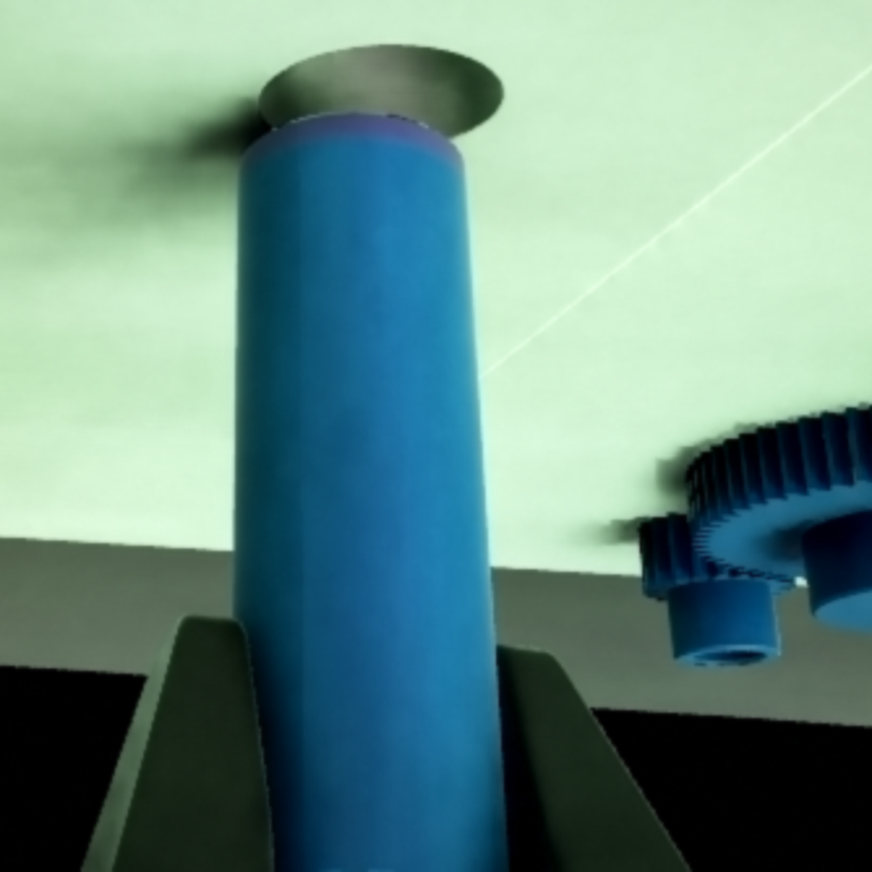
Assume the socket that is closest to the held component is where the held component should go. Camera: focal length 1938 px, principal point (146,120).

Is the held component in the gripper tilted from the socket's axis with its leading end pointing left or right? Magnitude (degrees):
Right, 1 deg
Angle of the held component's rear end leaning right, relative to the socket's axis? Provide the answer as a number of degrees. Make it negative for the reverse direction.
-1
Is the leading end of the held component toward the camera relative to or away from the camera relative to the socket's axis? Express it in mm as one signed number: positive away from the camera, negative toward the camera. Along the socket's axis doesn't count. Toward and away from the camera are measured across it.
+3
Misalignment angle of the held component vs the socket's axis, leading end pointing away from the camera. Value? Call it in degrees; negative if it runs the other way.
+7
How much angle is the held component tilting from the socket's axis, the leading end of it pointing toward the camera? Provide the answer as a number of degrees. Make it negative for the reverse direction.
-7
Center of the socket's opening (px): (380,102)
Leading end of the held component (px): (350,167)
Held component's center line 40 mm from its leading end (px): (364,743)
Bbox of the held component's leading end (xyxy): [237, 106, 465, 223]
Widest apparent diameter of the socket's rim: 241 px
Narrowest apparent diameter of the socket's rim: 104 px
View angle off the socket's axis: 64 deg
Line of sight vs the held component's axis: 59 deg
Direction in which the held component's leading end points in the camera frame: [0.04, -0.85, 0.53]
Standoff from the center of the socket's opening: 4 mm
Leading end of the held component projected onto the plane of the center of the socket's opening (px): (349,121)
